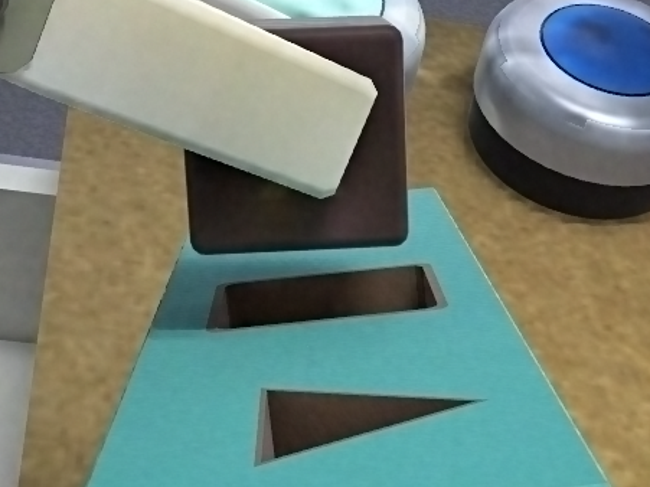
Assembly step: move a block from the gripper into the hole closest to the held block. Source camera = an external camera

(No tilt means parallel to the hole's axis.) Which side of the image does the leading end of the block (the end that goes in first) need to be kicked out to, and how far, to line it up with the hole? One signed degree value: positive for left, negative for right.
-3°
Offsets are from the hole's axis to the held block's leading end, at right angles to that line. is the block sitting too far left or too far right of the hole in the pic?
too far left
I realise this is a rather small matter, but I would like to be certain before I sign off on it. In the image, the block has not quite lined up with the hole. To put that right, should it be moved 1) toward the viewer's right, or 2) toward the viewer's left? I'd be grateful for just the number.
1
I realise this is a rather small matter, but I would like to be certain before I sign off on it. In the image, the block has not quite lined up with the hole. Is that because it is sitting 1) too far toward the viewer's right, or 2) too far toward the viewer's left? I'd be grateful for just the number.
2
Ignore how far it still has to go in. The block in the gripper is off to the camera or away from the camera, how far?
To the camera, 7 mm.
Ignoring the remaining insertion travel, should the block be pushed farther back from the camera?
Yes.
